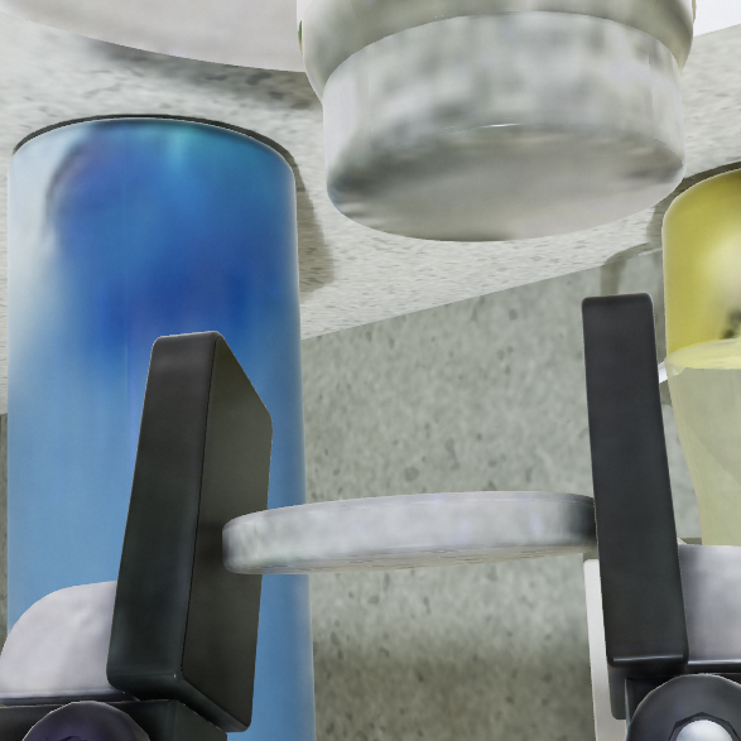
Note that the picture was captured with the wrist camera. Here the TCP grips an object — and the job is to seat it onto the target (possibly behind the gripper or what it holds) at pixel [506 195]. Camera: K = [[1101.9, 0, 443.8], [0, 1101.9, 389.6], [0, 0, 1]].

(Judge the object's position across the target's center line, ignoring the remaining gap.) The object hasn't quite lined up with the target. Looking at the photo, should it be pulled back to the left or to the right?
It should be pulled back to the right.
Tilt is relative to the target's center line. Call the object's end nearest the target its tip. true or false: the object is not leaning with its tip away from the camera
false
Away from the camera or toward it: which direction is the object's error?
Toward the camera.
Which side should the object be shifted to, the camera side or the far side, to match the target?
The far side, 7.3 mm.
